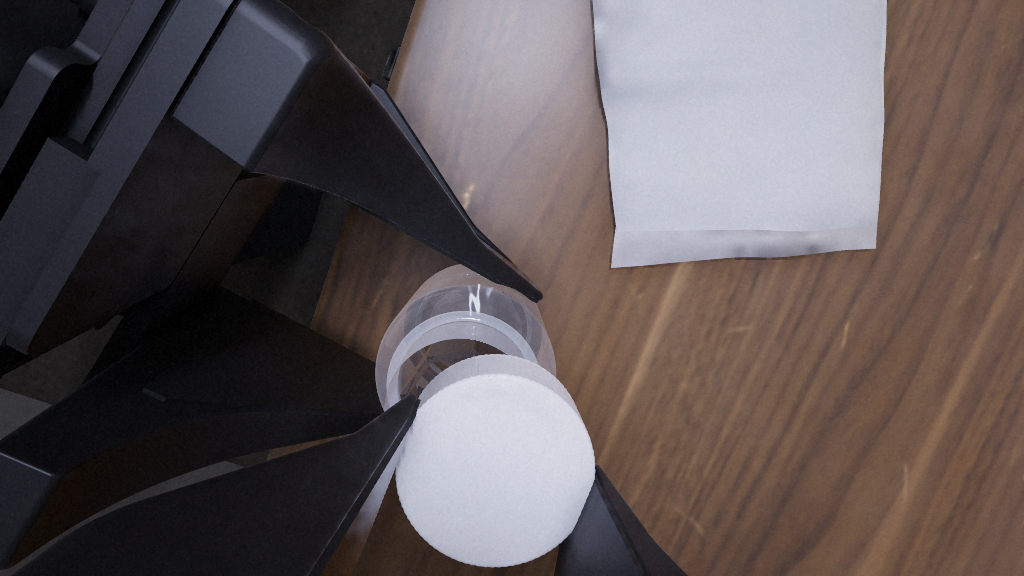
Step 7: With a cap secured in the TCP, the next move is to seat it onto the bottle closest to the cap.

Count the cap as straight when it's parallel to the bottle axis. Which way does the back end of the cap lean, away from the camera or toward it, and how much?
Toward the camera, 4 degrees.
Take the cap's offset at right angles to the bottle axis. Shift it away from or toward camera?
Toward
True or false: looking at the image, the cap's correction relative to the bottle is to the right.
False
